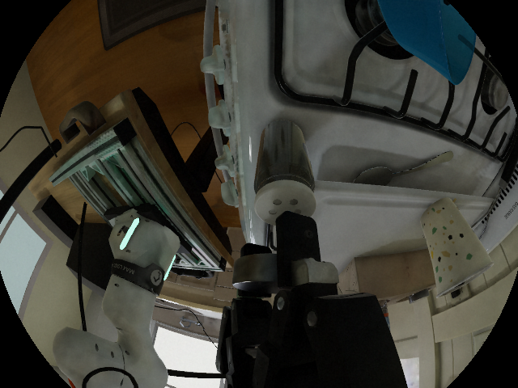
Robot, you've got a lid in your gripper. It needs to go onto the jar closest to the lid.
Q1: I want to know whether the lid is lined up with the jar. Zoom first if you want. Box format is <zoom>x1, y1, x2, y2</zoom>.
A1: <zoom>200, 160, 350, 310</zoom>
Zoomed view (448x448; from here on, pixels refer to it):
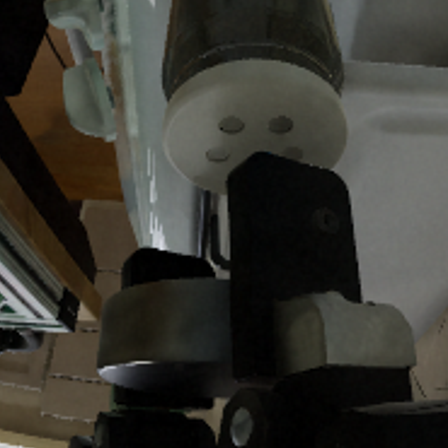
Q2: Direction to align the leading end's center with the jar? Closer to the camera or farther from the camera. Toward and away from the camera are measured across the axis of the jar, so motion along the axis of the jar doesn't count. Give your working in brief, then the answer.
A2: Leading end at (217, 314), jar at (255, 147)
Gap along the axis ≈ 32.1 mm
Pushed straight on, it lands at (222, 183)
Its miss has a component of 35.7 px farther from the camera
Scale that way ≈ 2.85 px/mm
Offset = 35.7 / 2.85 = 12.5 mm
Answer: Closer
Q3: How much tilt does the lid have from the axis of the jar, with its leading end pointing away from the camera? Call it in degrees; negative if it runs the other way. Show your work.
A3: Leading end at (217, 314)
10 mm back along its center line: (215, 364)
If it were straight, that would be at (214, 362)
The difference has a component of 1.9 px farther from the camera
At about 1.6 px/mm, that's 1.9 / 1.6 = 1.2 mm
Its back end leans asin(1.2 / 10) = 7° that way, so its leading end points closer to the camera
Answer: -7
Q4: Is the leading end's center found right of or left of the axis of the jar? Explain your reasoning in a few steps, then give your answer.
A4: Leading end at (217, 314), jar at (255, 147)
Gap along the axis ≈ 32.1 mm
Pushed straight on, it lands at (222, 183)
Its miss has a component of 32.4 px left
Scale that way ≈ 4.62 px/mm
Offset = 32.4 / 4.62 = 7.0 mm
Answer: Left
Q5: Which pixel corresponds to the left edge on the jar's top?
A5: (160, 147)
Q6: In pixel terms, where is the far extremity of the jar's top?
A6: (252, 201)
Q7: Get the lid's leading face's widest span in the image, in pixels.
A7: 227 px
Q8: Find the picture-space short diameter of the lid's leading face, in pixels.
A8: 64 px
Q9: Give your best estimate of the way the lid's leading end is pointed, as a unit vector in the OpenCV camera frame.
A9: [0.06, -0.78, 0.62]
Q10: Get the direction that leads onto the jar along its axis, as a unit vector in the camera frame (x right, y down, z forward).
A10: [0.08, -0.71, 0.70]
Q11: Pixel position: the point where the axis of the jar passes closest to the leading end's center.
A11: (256, 287)
